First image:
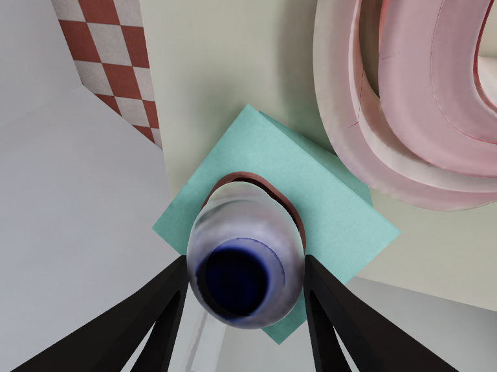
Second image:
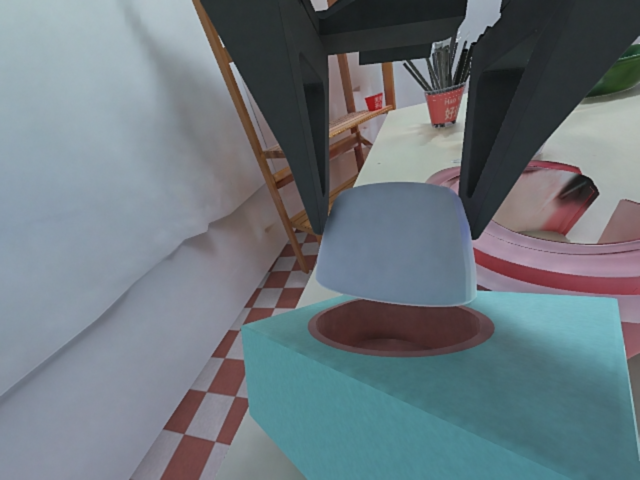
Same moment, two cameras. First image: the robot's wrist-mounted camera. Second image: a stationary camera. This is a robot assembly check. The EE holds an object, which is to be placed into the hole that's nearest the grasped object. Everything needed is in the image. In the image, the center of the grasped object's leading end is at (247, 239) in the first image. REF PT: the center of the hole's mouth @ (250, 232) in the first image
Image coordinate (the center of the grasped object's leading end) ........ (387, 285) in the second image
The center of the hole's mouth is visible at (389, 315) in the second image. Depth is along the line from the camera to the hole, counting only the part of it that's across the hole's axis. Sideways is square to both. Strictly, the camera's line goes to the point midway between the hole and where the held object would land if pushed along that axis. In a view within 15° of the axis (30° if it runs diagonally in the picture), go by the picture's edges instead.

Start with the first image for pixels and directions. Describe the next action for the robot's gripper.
Swing the object's tail end 8.6° to the left and 4.9° further from the camera, pivoting on its leading end. Then push it straight in.
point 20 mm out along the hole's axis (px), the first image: (243, 243)
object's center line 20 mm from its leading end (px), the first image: (246, 253)
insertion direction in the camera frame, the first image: [0.18, -0.11, 0.98]
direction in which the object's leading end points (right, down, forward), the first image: [0.01, -0.11, 0.99]
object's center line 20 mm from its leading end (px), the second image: (389, 239)
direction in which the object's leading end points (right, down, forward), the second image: [-0.06, 1.00, -0.01]
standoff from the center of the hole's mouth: 12.7 mm
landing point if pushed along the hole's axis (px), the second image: (390, 315)
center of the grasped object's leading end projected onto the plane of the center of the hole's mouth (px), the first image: (250, 232)
